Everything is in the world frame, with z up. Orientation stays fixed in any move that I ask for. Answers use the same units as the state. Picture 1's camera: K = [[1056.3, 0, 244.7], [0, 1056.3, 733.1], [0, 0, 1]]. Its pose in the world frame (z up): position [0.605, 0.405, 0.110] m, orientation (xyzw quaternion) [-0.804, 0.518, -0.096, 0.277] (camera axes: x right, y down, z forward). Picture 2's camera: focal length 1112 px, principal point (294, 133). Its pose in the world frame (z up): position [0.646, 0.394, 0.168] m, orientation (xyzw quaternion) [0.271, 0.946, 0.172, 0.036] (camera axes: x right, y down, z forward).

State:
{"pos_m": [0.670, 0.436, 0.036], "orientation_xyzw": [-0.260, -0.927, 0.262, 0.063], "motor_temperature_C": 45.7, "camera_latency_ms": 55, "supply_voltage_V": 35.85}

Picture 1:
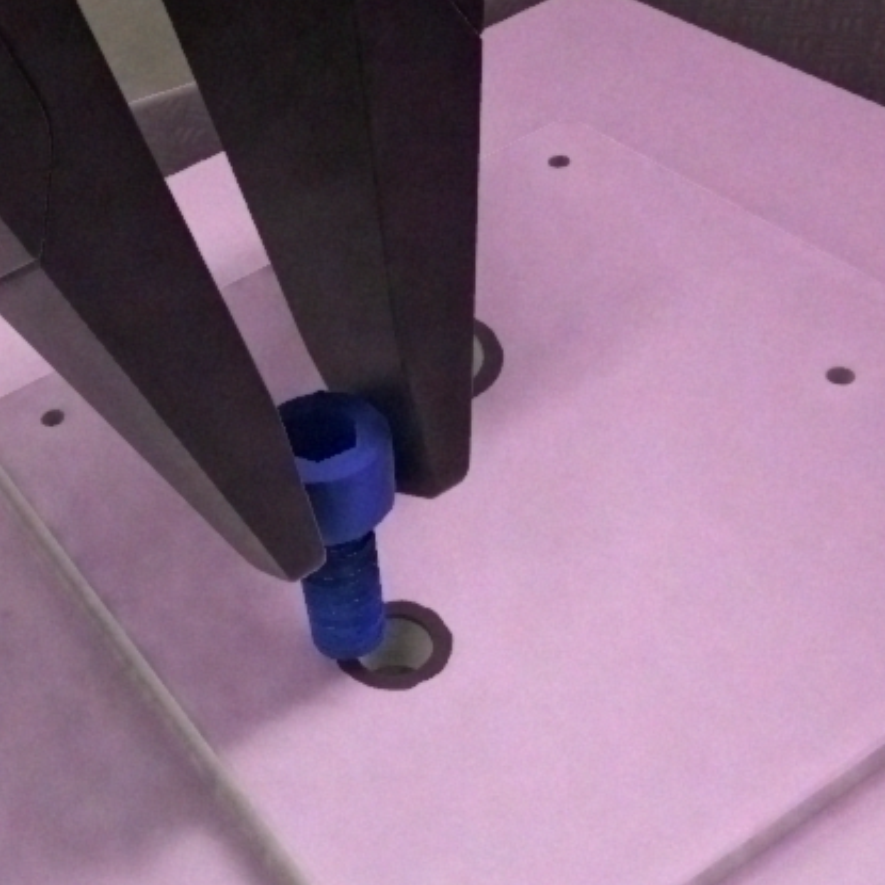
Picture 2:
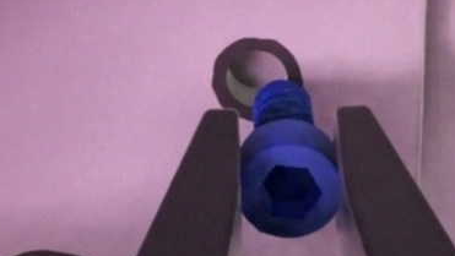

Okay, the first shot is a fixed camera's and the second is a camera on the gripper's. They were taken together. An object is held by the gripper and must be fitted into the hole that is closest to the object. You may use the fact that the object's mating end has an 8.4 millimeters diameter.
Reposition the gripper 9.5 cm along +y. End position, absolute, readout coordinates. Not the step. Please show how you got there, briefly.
Now at [0.670, 0.436, 0.036]
Move by [0.000, 0.095, 0.000]
x: 0.670 + 0.000 = 0.670
y: 0.436 + 0.095 = 0.531
z: 0.036 + 0.000 = 0.036
=> [0.670, 0.531, 0.036]
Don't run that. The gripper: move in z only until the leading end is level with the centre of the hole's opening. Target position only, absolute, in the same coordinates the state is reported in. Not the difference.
[0.670, 0.436, 0.035]
